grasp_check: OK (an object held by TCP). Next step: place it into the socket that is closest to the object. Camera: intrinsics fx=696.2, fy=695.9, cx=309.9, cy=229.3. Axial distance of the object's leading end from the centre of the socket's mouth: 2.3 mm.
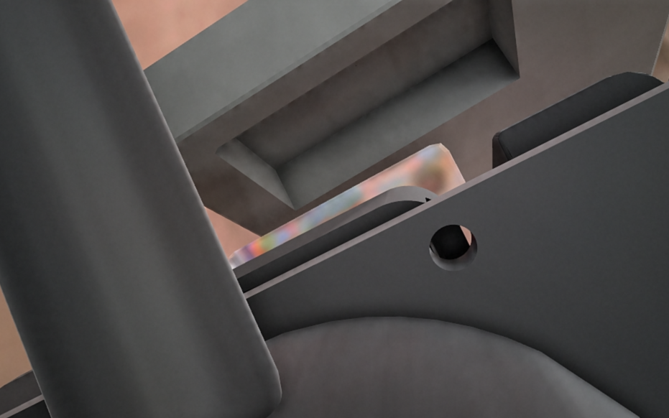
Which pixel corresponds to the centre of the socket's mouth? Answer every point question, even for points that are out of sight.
(382,110)

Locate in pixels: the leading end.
(348,214)

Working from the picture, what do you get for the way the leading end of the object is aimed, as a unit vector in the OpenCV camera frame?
[-0.42, -0.87, 0.26]

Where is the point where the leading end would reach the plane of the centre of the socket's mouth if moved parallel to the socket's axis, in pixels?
(344,206)

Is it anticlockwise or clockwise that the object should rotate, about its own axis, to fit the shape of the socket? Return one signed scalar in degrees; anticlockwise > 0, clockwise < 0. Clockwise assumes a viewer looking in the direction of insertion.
1

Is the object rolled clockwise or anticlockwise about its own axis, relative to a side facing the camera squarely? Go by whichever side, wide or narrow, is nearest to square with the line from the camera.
anticlockwise

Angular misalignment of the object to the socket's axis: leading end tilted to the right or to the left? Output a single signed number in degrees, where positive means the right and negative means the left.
1

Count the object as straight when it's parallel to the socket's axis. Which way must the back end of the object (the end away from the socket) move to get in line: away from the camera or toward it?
Toward it

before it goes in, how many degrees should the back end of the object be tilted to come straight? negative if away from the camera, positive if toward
+5°

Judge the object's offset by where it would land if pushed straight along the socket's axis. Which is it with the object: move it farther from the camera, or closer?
Move it closer to the camera, 35.5 mm.

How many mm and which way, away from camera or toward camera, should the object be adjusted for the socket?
35.5 mm toward the camera.
